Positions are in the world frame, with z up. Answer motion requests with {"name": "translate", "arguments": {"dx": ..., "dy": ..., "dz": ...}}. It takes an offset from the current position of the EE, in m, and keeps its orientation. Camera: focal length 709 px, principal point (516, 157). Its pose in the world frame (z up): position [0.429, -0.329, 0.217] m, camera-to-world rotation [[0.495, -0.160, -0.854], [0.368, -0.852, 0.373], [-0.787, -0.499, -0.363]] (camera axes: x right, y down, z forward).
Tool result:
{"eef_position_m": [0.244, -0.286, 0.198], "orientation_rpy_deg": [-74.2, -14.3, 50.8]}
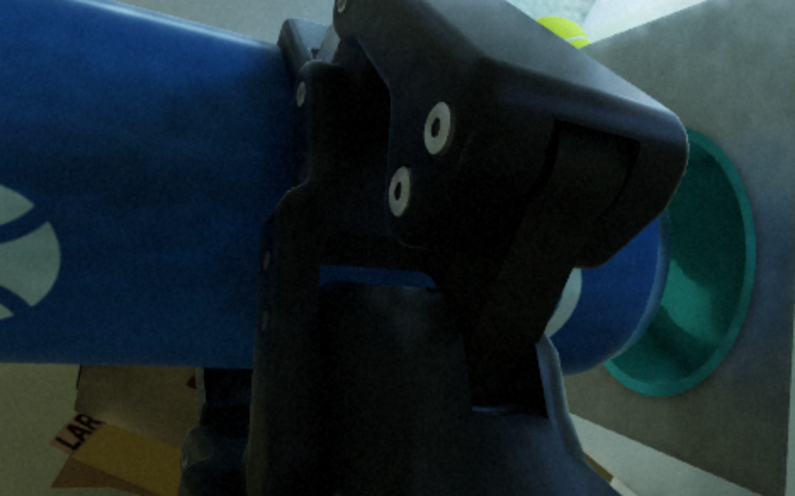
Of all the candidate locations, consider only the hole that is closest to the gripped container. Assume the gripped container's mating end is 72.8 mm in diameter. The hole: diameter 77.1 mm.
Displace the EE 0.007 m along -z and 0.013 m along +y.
{"name": "translate", "arguments": {"dx": 0.000, "dy": 0.013, "dz": -0.007}}
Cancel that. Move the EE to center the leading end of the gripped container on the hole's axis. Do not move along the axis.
{"name": "translate", "arguments": {"dx": -0.001, "dy": 0.001, "dz": 0.000}}
